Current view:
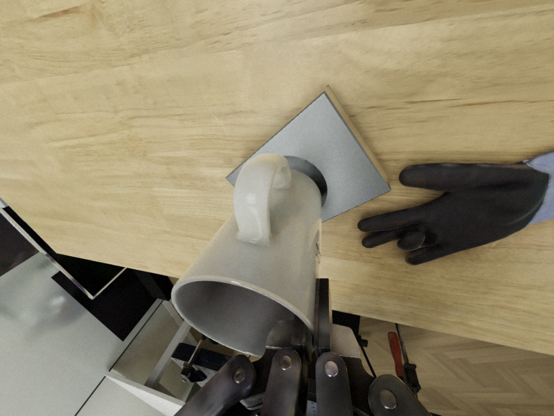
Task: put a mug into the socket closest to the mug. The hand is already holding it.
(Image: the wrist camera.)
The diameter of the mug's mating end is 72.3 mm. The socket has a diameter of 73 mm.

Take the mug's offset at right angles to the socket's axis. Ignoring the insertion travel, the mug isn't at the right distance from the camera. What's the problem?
It's too far from the camera.
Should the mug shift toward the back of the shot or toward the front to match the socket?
Toward the front
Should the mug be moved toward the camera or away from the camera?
toward the camera
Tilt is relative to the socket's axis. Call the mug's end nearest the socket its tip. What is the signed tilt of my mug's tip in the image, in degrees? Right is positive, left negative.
-2°
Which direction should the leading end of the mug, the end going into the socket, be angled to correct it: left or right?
right
